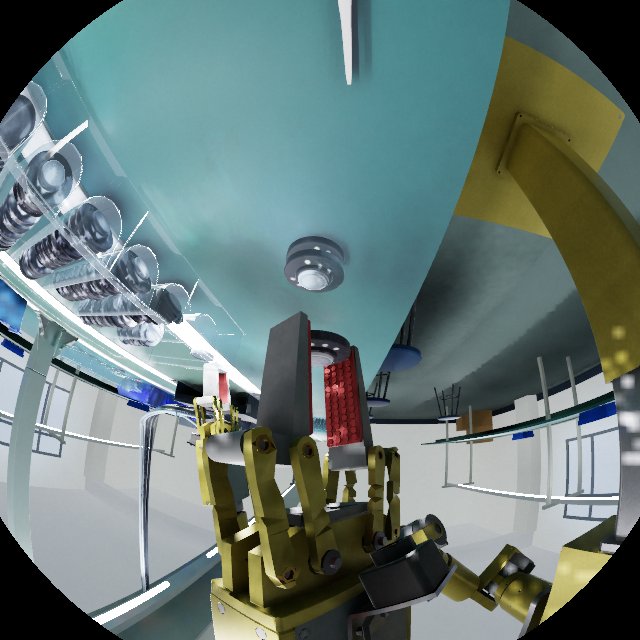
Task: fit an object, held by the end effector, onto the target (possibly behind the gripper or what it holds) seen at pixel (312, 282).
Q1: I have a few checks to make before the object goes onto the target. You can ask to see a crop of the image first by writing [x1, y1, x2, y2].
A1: [250, 250, 380, 380]
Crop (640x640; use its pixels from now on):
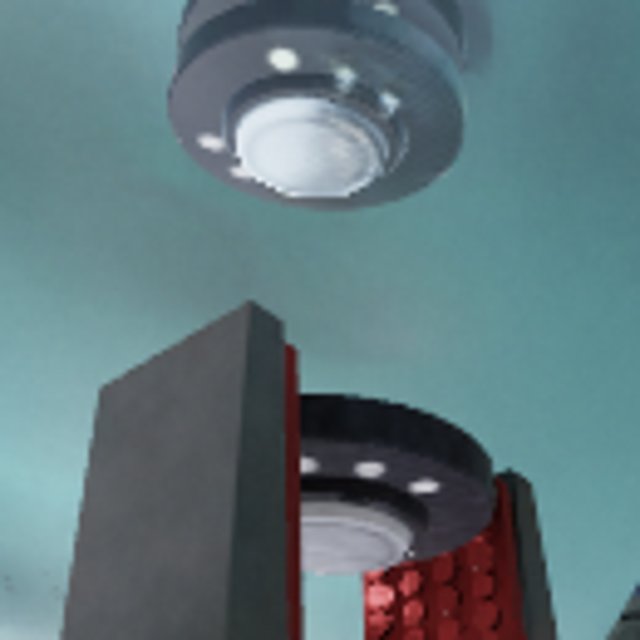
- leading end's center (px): (332, 468)
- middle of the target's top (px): (310, 158)
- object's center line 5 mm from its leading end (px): (330, 509)
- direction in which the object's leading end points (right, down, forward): [0.05, -0.86, 0.51]
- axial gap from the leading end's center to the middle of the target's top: 35 mm
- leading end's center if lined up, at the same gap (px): (275, 424)
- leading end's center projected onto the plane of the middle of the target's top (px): (359, 212)
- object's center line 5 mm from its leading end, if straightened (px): (328, 509)
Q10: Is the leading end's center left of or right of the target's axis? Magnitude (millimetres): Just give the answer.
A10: right, 7 mm
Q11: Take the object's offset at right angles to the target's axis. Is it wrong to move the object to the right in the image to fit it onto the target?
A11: Yes
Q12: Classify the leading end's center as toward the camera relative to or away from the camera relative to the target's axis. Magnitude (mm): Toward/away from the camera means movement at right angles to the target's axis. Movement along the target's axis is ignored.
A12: away, 10 mm
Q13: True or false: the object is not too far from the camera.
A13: False
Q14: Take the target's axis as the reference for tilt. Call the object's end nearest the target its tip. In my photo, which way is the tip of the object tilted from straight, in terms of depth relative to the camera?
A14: Away from the camera
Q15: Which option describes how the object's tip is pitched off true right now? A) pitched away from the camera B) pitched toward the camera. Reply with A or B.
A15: A
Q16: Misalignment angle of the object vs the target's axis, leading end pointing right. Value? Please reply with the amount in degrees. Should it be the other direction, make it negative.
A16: -2
